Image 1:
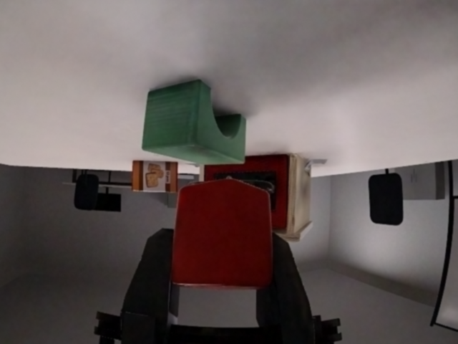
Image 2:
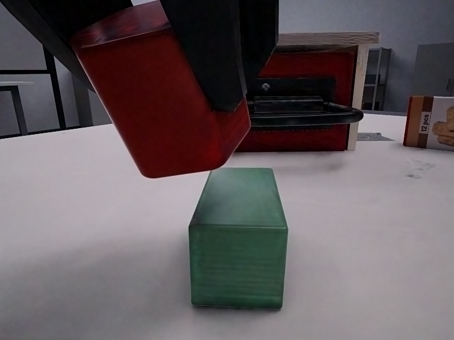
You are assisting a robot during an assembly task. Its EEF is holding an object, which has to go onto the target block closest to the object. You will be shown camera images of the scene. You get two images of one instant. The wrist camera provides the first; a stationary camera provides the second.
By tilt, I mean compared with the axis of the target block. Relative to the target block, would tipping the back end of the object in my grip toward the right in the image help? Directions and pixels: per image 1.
Yes

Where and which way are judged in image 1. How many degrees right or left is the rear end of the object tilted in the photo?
2° left.

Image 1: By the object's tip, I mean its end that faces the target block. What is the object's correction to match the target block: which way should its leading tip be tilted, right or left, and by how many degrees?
Left, 2 degrees

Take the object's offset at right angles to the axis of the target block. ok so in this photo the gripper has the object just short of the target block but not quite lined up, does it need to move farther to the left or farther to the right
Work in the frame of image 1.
farther to the left

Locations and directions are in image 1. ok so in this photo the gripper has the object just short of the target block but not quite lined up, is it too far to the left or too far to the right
too far to the right

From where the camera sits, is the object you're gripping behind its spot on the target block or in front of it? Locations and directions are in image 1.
In front

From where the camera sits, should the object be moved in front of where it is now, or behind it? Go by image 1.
behind

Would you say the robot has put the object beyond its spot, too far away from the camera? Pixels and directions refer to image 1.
No

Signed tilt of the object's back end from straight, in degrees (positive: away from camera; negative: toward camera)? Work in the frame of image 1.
-26°

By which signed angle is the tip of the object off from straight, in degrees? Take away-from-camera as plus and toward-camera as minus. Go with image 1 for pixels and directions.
+26°

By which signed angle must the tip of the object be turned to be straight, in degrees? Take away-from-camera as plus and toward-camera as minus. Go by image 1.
-26°
